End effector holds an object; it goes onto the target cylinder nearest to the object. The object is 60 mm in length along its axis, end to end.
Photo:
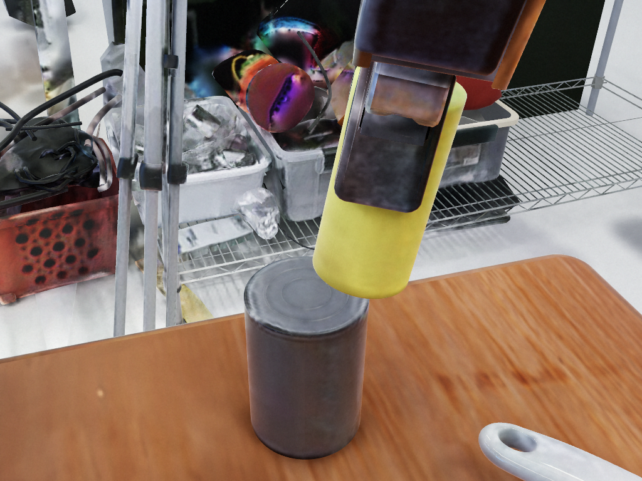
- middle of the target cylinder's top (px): (306, 292)
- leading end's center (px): (360, 270)
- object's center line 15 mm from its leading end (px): (371, 228)
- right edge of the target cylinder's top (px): (370, 294)
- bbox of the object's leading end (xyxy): [312, 243, 407, 300]
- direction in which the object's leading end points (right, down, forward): [-0.19, 0.83, 0.52]
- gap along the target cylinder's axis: 24.1 mm
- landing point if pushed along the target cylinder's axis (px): (356, 329)
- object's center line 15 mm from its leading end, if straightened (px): (362, 228)
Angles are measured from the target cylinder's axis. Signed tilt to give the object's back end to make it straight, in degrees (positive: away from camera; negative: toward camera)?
-3°
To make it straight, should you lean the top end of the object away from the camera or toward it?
toward
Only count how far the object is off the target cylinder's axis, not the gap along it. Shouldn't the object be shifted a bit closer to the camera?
No
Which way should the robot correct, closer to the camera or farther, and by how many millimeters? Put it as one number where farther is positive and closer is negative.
+18.1 mm
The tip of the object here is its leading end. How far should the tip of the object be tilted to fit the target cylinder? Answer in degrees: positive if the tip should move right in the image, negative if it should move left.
+10°
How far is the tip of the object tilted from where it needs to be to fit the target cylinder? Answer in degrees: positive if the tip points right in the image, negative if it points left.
-10°
